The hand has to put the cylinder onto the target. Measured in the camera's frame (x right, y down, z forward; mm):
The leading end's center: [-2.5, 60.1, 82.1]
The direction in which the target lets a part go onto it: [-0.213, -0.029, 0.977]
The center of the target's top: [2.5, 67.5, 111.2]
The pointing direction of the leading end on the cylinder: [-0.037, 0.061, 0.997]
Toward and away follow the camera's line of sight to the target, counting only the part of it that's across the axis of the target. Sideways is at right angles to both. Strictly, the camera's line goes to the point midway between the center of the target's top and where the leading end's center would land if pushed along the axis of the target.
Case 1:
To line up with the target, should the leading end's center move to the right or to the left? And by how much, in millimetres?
8.2 mm right
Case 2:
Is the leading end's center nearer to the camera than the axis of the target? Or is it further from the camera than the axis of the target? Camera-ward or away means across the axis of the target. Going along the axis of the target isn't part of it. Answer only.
Nearer
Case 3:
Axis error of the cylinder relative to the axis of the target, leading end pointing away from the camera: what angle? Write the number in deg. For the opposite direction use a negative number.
8
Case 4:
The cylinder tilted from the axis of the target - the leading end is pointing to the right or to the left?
Right
